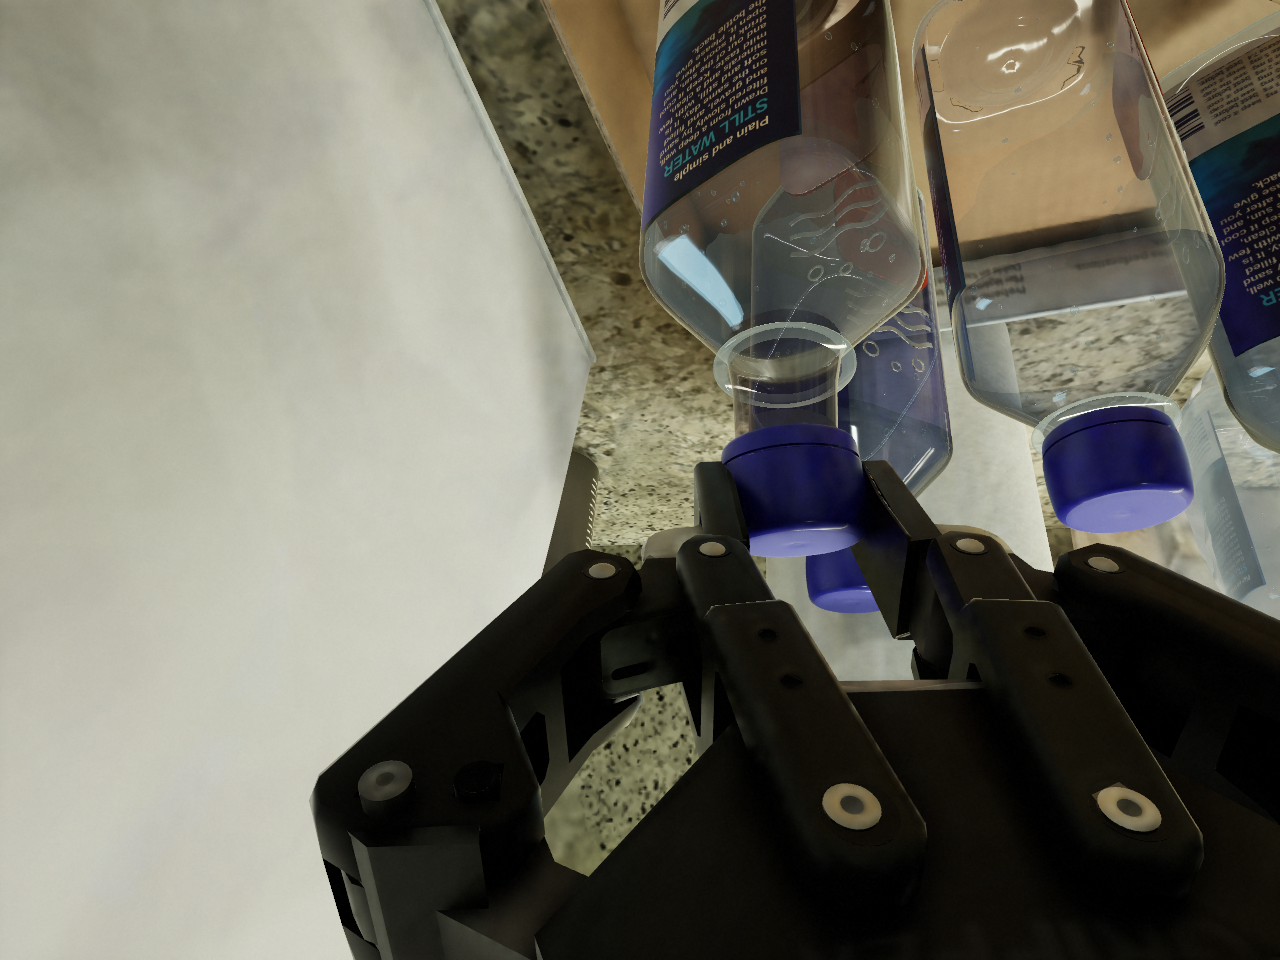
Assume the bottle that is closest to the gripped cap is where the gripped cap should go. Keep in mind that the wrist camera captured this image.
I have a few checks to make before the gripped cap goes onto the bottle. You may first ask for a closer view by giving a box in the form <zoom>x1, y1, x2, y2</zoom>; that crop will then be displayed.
<zoom>600, 330, 880, 610</zoom>
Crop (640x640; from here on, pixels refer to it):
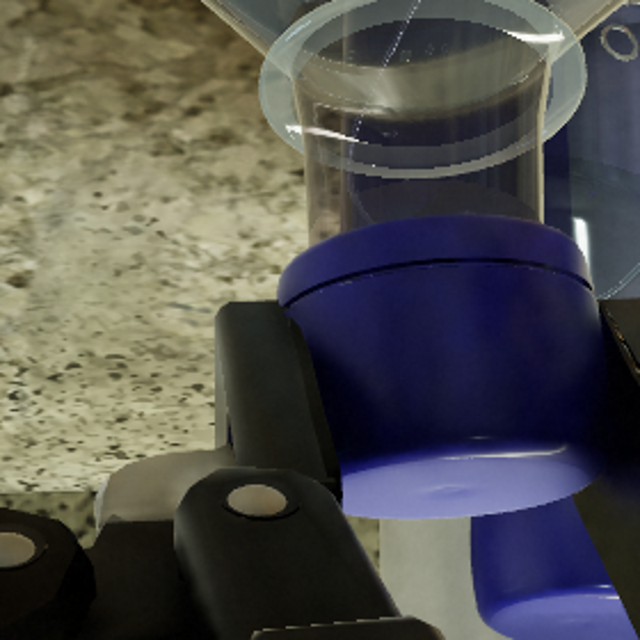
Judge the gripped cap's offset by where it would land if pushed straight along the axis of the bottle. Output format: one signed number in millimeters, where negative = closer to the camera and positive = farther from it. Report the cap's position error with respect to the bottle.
-2.7
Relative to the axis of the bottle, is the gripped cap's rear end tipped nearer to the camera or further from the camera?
Further
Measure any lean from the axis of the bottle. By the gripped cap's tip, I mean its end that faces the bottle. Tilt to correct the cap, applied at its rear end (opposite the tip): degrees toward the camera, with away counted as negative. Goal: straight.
10°
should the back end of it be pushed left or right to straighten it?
left
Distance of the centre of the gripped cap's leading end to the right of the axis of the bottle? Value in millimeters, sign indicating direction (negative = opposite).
+0.3
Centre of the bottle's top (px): [424, 242]
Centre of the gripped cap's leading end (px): [428, 268]
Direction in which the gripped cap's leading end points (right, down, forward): [-0.02, -0.95, 0.31]
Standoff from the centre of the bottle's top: 4.5 mm
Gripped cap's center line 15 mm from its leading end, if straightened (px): [432, 409]
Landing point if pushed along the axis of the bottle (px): [427, 228]
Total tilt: 10°
